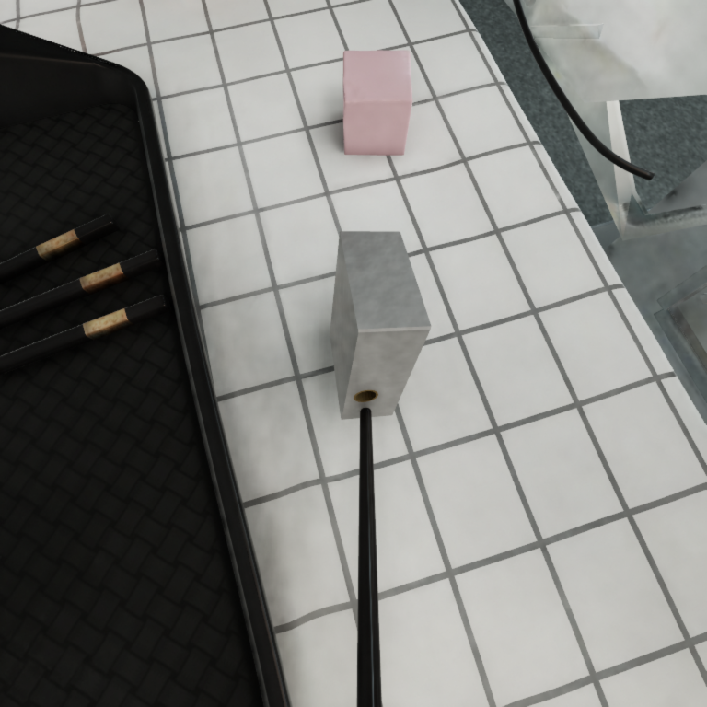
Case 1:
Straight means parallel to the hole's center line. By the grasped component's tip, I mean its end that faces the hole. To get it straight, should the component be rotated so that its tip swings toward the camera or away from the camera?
Toward the camera

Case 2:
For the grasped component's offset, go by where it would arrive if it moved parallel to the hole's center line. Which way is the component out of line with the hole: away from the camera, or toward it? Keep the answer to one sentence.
It is out of line away from the camera.

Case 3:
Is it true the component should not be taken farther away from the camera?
Yes

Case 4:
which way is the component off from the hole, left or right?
left

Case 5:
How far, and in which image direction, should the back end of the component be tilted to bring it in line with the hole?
8.1° to the right

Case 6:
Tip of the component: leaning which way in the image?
Right

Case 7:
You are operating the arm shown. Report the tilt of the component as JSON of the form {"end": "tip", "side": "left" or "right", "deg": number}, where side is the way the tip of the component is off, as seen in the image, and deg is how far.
{"end": "tip", "side": "right", "deg": 8.1}
